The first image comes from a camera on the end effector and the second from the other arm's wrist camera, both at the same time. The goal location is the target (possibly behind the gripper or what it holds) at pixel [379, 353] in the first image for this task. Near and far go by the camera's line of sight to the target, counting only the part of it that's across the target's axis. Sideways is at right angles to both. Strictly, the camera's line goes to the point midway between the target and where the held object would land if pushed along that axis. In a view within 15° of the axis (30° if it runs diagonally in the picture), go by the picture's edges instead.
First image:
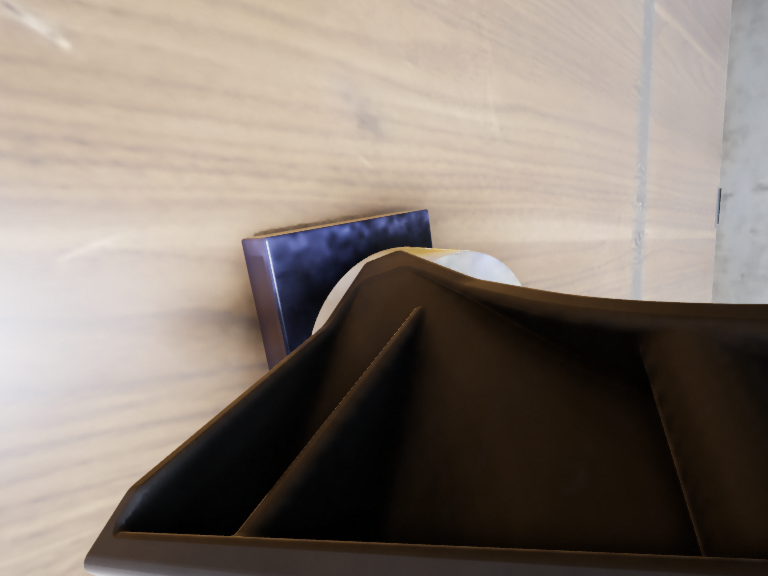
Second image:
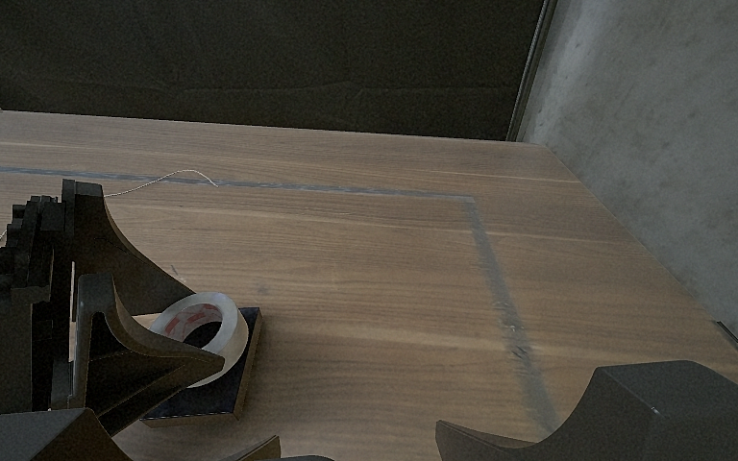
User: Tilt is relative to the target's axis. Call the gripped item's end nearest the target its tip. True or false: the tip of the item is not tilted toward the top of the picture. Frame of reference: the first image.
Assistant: False
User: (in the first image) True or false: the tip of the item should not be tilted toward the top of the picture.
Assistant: True
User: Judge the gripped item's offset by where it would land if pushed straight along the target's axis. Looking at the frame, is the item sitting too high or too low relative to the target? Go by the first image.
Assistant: Too high
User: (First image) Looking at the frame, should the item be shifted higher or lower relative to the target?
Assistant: Lower
